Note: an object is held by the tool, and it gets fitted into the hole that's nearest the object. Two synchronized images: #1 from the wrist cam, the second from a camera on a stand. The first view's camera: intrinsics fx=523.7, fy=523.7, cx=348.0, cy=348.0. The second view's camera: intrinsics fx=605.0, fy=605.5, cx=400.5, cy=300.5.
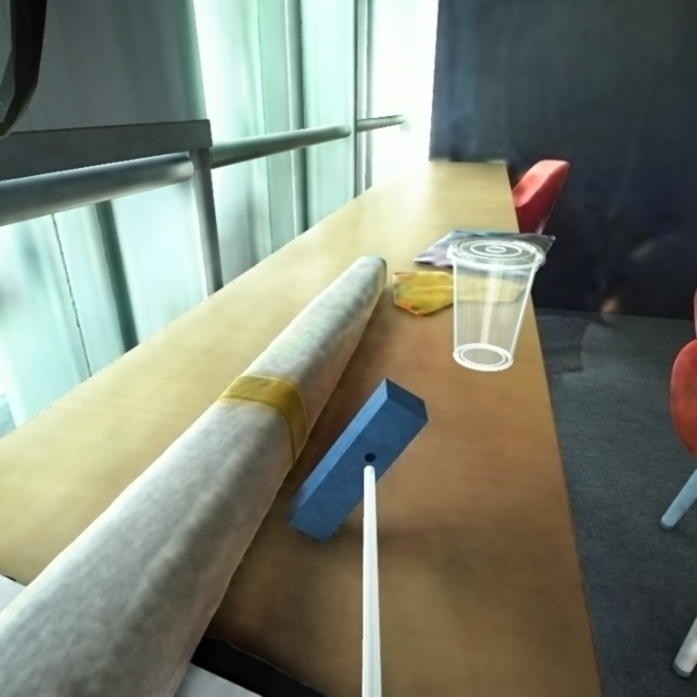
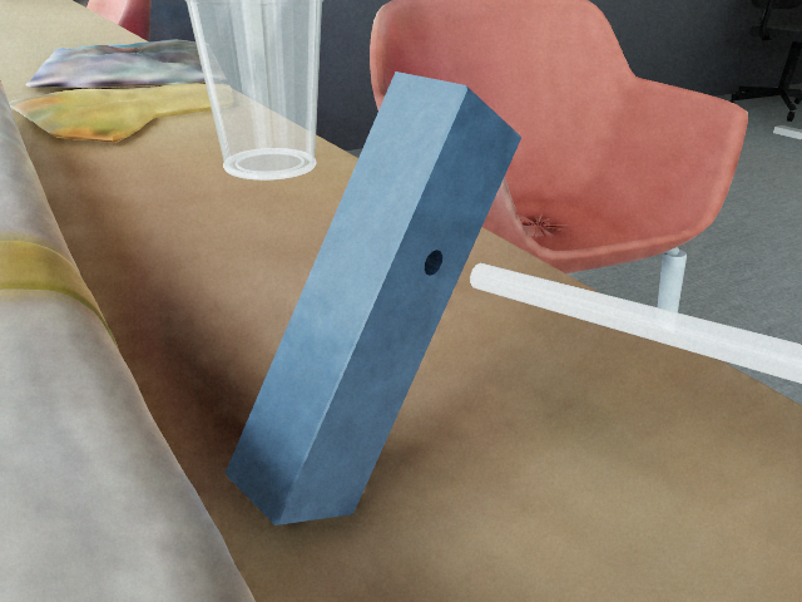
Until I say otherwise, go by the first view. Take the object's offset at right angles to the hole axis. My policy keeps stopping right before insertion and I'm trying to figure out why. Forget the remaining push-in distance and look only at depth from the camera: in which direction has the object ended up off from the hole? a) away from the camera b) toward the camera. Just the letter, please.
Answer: b

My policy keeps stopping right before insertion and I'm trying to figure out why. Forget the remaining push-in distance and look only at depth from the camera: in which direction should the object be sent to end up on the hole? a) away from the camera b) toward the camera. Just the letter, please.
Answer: a

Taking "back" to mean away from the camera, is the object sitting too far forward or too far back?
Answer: too far forward

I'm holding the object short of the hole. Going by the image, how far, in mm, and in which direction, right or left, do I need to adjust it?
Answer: 1 mm, right

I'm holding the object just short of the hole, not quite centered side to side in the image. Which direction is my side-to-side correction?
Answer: Rightward.

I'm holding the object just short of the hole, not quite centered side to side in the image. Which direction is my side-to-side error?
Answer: Leftward.

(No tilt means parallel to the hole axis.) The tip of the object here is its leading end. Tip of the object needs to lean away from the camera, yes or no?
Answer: No

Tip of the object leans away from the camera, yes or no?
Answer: Yes

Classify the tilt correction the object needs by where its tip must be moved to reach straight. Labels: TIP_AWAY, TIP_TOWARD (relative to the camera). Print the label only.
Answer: TIP_TOWARD
